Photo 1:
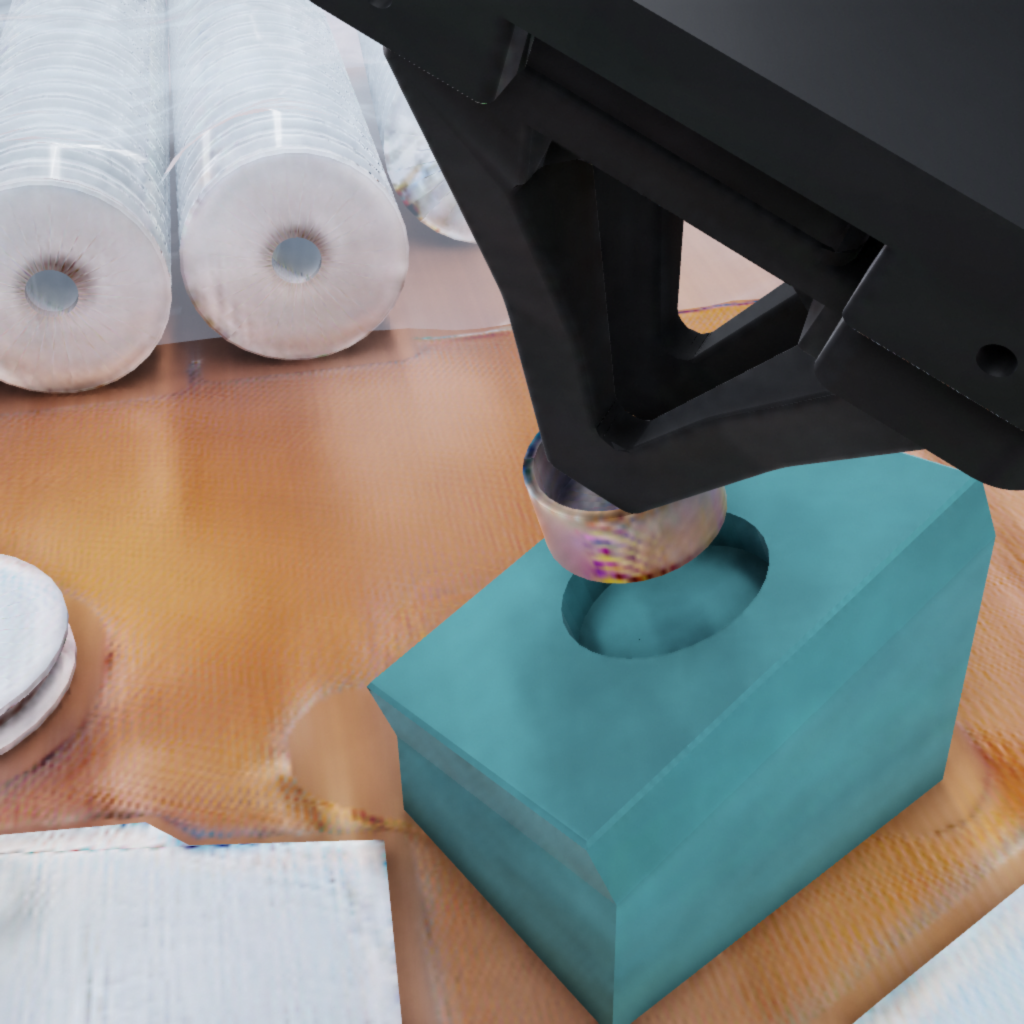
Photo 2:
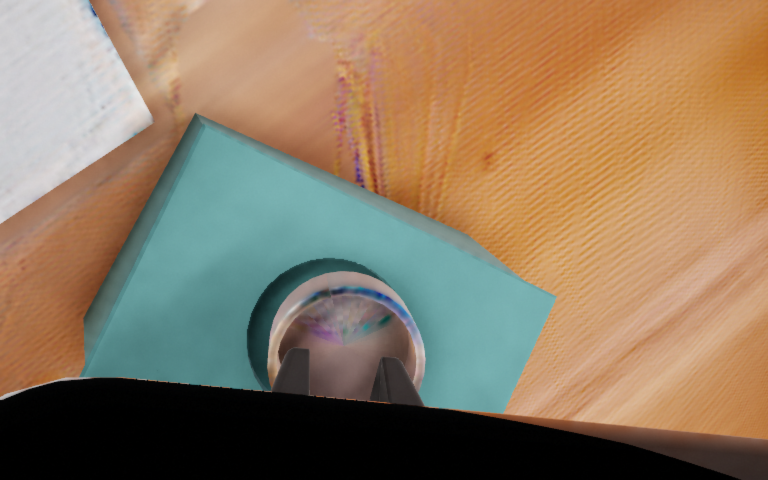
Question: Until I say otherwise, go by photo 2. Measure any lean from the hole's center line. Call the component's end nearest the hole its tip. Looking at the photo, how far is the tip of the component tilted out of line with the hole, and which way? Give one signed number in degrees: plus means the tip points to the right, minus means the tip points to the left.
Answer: 4°

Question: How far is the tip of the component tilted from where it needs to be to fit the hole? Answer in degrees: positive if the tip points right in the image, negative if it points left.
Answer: +4°

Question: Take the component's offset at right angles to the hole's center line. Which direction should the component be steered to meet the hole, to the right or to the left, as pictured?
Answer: It should be steered to the left.

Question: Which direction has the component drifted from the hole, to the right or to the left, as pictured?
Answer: It has drifted to the right.

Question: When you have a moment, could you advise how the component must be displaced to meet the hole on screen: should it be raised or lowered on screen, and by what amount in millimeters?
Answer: Lowered, 1.0 mm

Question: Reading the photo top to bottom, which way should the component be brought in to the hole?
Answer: Toward the bottom

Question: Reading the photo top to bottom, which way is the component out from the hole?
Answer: Toward the top

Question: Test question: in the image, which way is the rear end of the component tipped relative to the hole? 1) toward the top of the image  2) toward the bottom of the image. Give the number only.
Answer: 2

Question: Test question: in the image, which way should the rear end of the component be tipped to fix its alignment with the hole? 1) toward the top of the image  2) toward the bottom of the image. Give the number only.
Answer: 1
